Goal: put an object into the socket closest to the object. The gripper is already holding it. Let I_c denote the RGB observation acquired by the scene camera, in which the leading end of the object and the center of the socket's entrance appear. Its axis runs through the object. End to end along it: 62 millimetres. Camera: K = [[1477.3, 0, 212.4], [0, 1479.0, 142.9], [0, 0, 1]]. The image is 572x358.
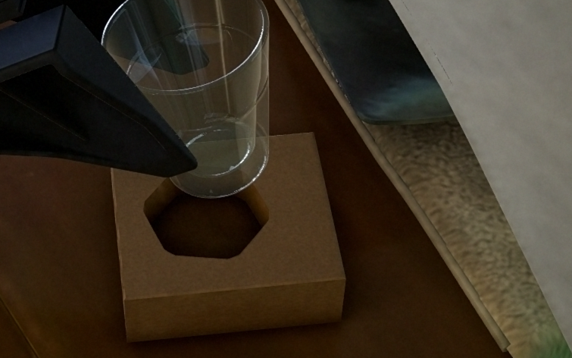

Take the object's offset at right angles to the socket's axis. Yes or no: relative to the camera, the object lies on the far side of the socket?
No
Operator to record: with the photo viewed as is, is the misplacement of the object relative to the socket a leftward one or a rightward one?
Rightward
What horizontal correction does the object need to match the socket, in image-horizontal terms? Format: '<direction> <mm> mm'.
left 4.2 mm
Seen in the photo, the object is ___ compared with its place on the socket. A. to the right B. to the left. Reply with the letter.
A
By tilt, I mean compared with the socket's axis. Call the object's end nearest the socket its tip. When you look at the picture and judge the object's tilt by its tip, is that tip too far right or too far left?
The tip is too far right.
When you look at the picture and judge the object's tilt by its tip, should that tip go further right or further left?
The tip should go further left.
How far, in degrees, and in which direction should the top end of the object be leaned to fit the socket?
10° to the right
